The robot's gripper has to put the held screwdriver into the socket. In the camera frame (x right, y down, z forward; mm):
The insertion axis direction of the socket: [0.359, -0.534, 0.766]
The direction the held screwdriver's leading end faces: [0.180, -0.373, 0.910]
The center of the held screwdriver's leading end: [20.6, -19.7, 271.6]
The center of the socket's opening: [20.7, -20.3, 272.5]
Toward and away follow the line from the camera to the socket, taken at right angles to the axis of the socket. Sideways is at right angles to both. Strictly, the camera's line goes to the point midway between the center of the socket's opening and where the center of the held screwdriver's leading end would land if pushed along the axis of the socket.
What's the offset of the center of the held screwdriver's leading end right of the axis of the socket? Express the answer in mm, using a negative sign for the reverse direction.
0
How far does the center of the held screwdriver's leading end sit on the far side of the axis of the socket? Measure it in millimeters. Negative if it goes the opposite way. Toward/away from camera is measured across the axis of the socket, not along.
0
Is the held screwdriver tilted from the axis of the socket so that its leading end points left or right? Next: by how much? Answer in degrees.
4 deg left
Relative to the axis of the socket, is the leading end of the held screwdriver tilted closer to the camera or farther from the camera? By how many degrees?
16 deg farther
